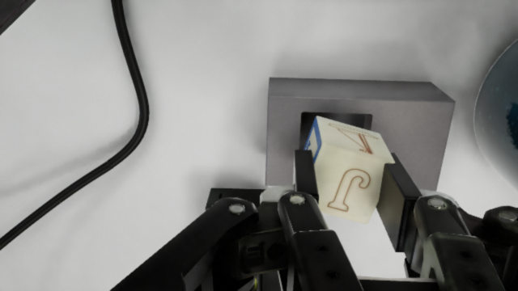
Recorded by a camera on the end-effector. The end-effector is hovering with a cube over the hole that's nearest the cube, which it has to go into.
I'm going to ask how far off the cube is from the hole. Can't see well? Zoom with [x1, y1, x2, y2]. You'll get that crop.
[270, 90, 410, 230]
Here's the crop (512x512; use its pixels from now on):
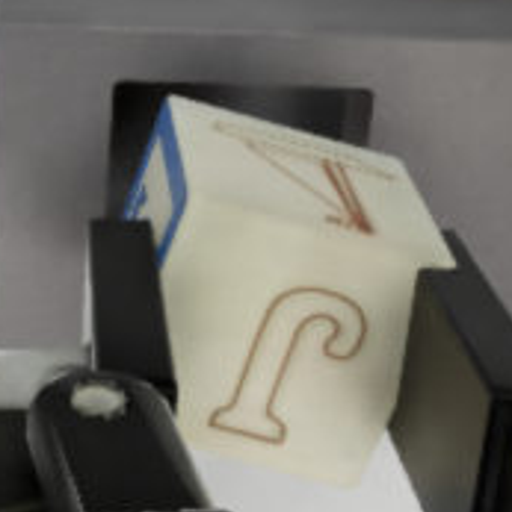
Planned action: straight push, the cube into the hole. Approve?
No. Twist the cube 15° counterclockwise, as seen from its tail end. Then slide it straight in.
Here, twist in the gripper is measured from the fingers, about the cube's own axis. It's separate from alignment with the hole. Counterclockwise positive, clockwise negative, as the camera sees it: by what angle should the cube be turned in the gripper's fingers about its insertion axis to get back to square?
15°
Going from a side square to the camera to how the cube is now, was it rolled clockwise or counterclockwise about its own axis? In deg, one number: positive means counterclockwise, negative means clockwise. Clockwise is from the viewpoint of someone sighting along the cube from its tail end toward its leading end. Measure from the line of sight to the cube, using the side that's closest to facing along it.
-34
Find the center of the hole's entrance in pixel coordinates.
(232, 201)
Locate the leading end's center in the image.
(242, 230)
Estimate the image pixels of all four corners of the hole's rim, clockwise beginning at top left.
(113, 80), (375, 88), (344, 316), (99, 307)
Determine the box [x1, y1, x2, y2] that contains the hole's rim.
[99, 80, 375, 316]
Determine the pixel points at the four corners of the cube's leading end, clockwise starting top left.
(166, 91), (402, 157), (313, 359), (90, 298)
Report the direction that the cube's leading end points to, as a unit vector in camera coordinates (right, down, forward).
[0.05, -0.42, 0.91]
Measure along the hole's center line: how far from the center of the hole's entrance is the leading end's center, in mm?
8.2 mm
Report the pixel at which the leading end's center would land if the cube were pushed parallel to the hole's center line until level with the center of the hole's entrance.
(234, 203)
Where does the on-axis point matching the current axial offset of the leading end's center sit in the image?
(240, 228)
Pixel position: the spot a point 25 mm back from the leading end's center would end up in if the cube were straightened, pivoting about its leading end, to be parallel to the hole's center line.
(271, 326)
